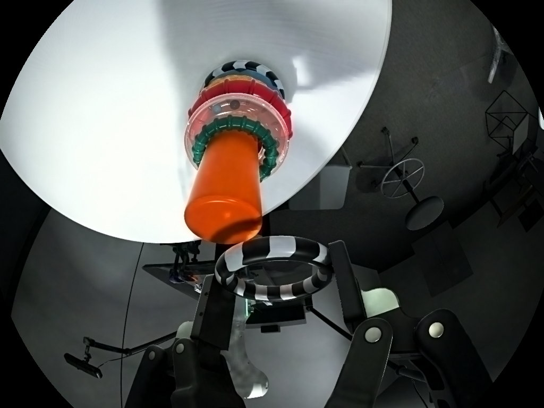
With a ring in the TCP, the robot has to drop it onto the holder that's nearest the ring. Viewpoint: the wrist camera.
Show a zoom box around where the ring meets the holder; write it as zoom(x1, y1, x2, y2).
zoom(90, 80, 380, 370)
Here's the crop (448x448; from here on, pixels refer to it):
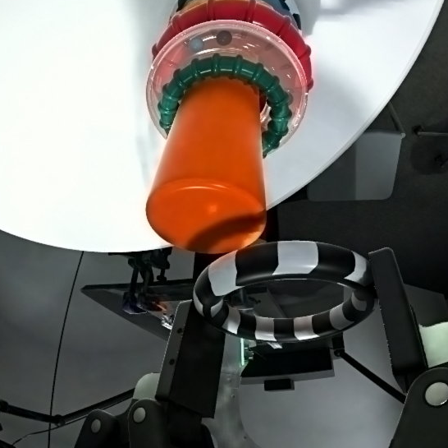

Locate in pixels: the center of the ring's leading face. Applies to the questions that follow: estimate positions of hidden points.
(286, 289)

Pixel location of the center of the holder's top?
(204, 227)

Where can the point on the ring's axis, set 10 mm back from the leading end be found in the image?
(288, 316)

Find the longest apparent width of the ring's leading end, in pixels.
172

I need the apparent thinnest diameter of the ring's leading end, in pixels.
84

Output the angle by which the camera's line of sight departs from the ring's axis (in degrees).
62

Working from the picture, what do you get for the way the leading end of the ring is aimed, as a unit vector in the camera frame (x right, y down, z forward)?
[-0.04, -0.69, 0.72]

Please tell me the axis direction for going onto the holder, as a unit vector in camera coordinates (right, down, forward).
[-0.07, -0.75, 0.66]

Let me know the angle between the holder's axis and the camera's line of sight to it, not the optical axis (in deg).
56

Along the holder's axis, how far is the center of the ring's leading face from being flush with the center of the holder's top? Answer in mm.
16.6 mm

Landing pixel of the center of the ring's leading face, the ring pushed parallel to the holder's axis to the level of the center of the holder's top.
(282, 246)

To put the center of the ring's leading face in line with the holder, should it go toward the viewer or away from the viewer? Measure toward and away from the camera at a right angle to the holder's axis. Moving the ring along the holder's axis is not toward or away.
toward

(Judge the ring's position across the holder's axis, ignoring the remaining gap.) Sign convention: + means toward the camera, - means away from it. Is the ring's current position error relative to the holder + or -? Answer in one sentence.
The error is -.

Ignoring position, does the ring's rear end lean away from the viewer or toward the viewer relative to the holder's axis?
toward

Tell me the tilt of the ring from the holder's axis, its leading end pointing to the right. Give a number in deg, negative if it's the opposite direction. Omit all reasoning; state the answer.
+2
